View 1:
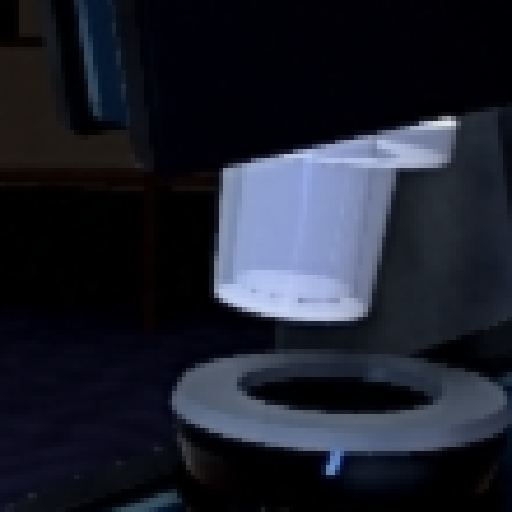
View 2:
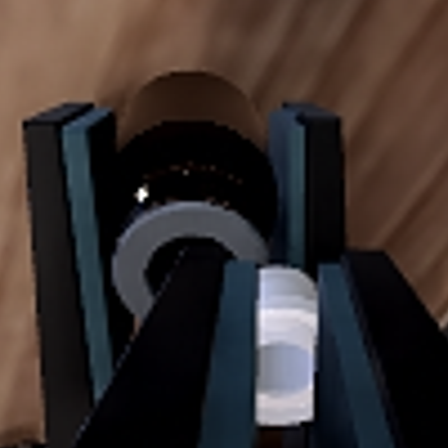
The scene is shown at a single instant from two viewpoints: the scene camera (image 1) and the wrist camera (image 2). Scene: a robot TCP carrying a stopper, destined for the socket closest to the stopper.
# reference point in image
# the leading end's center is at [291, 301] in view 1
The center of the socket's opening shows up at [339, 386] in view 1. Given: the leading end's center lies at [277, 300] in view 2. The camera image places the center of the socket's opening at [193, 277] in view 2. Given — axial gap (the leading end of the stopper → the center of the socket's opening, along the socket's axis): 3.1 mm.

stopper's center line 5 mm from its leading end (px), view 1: [301, 224]
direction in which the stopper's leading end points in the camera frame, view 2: [-0.04, -0.64, 0.77]
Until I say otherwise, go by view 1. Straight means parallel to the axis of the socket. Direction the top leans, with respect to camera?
Toward the camera.
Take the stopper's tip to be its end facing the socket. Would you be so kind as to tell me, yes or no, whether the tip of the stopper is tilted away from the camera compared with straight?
Yes
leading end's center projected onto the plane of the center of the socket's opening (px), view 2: [275, 286]
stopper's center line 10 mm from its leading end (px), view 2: [279, 356]
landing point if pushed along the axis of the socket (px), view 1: [289, 348]
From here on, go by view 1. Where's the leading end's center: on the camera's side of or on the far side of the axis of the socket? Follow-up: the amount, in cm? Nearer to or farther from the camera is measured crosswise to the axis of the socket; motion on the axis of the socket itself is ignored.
far side, 0.96 cm
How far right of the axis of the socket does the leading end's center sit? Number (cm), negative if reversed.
-0.30
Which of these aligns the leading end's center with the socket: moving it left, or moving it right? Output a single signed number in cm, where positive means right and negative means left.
0.30
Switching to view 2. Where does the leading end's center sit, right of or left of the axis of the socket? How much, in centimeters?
right, 0.98 cm
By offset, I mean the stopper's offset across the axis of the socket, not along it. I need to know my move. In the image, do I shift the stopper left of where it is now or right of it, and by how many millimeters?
Left of it, 9.8 mm
